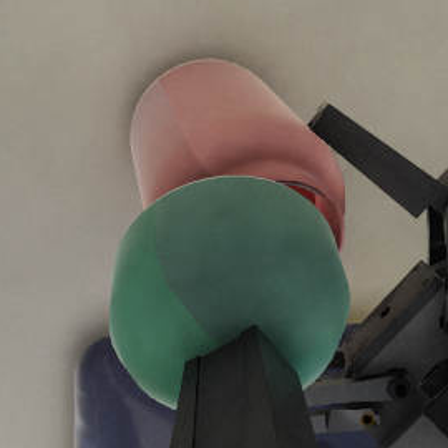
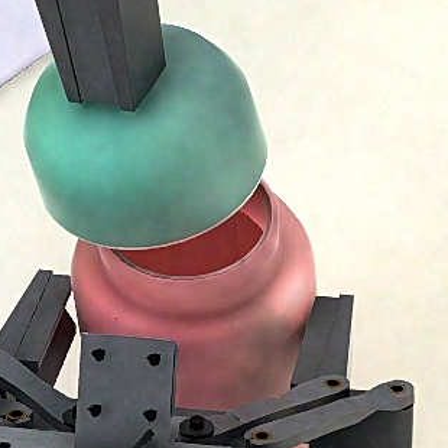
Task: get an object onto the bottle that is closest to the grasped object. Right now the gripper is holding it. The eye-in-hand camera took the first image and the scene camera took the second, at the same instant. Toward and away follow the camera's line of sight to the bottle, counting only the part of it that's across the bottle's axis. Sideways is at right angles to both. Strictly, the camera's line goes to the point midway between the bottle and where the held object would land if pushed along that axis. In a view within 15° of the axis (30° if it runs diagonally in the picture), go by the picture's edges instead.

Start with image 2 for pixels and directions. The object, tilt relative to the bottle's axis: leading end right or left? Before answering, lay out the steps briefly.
Leading end at [154, 169]
20 mm back along its center line: [139, 123]
If it were straight, that would be at [148, 126]
The difference has a component of 9.3 px left
At about 3.24 px/mm, that's 9.3 / 3.24 = 2.9 mm
Its rear end leans asin(2.9 / 20) = 8° that way, so its leading end points right
Answer: Right
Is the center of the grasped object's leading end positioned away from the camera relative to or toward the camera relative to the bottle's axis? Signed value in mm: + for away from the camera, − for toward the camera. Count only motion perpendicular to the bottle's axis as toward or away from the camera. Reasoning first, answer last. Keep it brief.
Image 2: leading end at [154, 169], bottle at [186, 214]
Image 1: leading end at [225, 267], bottle at [269, 250]
Let g be the gap along the axis, d the offset away from image 2's camera, and s the offset to the right in image 2
s ≈ -8.1 mm
In image 2 it looks 15.1 mm out along the axis: 0.65 g + 0.76 d = 15.1
In image 1 it looks -1.7 mm out along the axis: 0.57 g - 0.64 d - 0.51 s = -1.7
Solving: g = 6.2 mm, d = 14.6 mm
Answer: 14.6
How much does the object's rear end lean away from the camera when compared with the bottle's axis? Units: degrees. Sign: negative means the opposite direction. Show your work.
If it were straight, the object would be seen about 42° from end-on
It's seen about 47° from end-on
Its rear end leans 47 - 42 = 5° away from the camera, so its leading end points toward the camera
Answer: 5
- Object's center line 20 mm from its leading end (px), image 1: [230, 309]
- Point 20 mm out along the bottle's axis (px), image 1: [286, 282]
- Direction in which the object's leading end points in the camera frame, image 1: [-0.11, -0.52, 0.85]
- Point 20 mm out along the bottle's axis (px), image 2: [181, 171]
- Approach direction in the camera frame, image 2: [0.08, 0.63, 0.77]
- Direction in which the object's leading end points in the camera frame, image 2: [0.23, 0.67, 0.70]
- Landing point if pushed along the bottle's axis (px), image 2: [155, 182]
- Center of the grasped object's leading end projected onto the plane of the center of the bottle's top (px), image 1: [221, 258]
